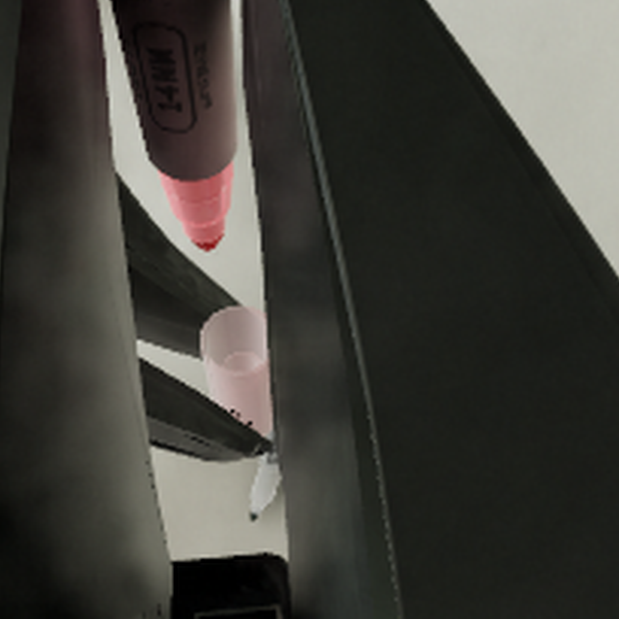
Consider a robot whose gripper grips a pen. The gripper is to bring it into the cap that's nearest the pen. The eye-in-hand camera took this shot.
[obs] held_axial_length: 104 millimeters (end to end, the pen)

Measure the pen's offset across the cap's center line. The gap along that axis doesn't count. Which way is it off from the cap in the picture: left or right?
Left
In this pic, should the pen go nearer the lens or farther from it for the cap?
Nearer
